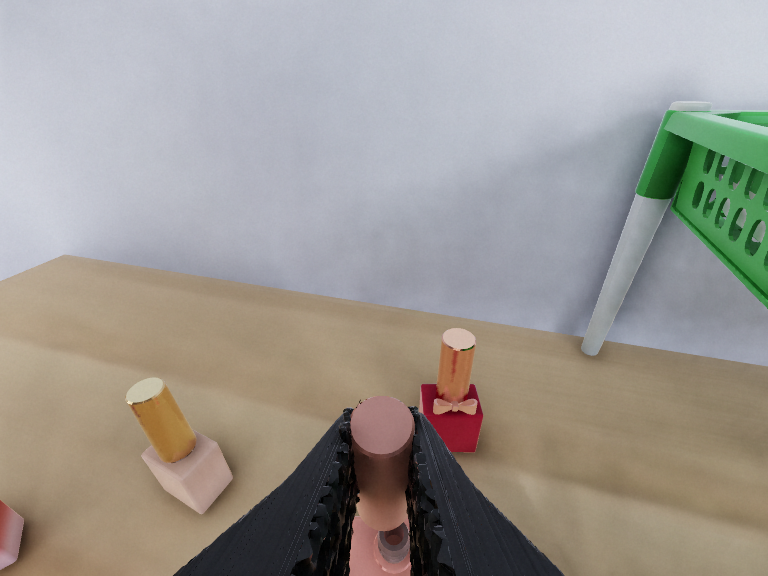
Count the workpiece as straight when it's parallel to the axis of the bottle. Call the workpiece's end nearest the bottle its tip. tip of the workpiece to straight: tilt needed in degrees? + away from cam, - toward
-6.3°
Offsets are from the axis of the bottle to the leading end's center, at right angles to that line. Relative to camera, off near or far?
Far
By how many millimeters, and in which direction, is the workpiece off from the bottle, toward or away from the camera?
1.6 mm away from the camera
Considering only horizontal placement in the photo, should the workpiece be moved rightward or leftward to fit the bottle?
It should be moved rightward.
